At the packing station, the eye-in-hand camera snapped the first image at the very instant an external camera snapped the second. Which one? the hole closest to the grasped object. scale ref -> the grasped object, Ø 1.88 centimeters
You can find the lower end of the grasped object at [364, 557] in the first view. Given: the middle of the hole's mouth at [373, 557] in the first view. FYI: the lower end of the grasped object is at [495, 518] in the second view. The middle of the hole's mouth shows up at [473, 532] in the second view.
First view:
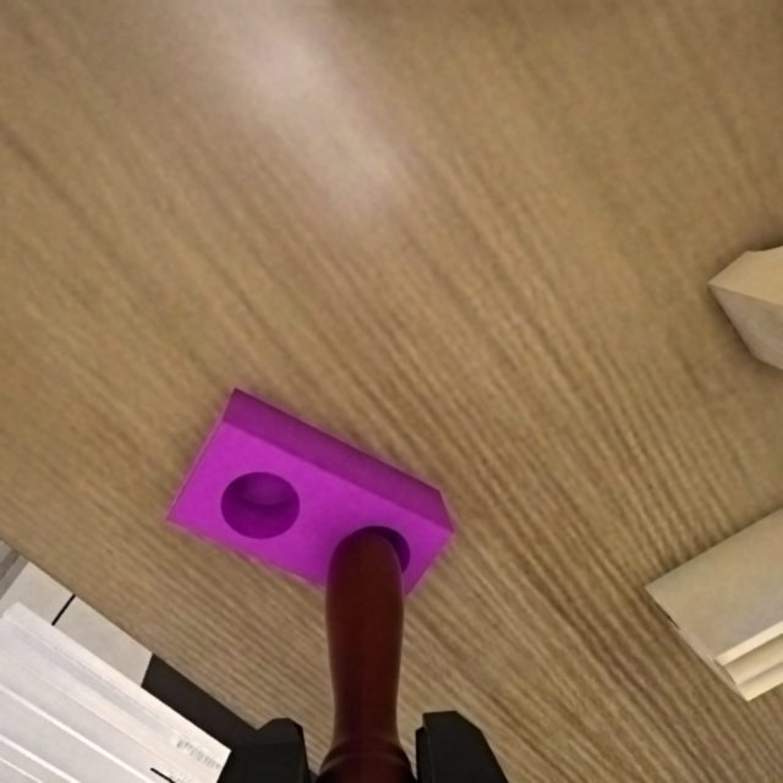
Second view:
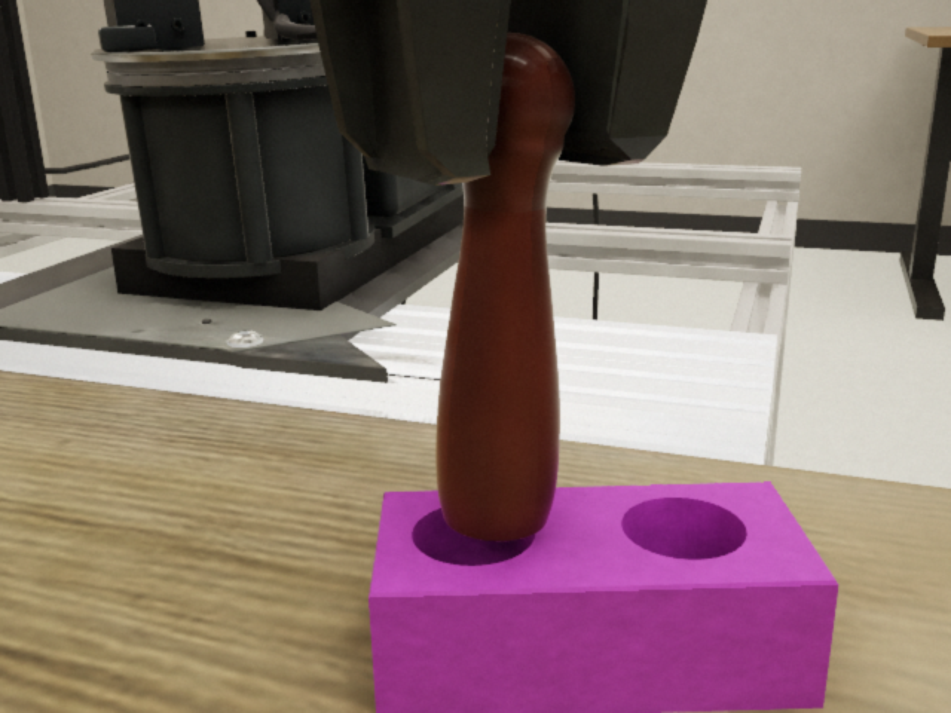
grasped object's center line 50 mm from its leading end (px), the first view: [365, 733]
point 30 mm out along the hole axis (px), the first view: [384, 643]
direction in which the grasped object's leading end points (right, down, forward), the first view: [-0.05, -0.37, 0.93]
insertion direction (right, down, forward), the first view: [-0.10, -0.36, 0.93]
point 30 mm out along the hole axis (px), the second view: [469, 353]
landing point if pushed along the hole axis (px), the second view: [495, 532]
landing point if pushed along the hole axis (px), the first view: [363, 551]
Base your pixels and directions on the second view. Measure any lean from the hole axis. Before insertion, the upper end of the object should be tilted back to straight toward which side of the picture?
Left
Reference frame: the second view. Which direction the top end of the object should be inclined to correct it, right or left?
It should be inclined to the left.
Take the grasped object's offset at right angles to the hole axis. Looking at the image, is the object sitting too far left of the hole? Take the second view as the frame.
No
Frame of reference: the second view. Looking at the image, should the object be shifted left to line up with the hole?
Yes
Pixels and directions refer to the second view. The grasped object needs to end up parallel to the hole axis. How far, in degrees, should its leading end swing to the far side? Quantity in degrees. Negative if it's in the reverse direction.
2
